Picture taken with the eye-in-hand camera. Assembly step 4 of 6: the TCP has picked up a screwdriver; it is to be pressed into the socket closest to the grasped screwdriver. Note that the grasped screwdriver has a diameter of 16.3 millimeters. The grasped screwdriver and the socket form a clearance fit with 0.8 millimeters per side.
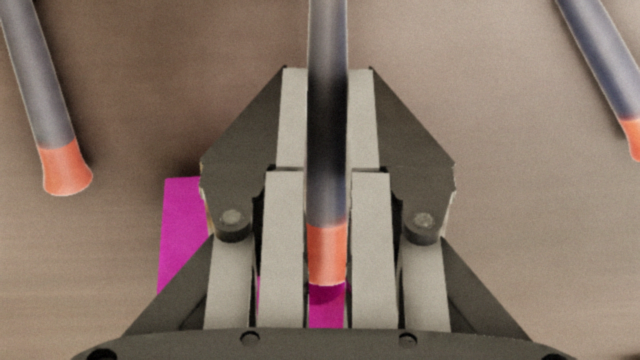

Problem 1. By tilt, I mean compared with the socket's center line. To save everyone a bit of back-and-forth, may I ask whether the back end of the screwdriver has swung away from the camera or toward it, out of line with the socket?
Away

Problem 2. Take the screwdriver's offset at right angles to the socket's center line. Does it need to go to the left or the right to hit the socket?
left

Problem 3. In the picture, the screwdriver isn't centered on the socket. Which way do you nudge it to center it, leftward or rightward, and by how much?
Leftward, 3.3 mm

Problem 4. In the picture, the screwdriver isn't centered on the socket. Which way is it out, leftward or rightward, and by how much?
Rightward, 3.3 mm
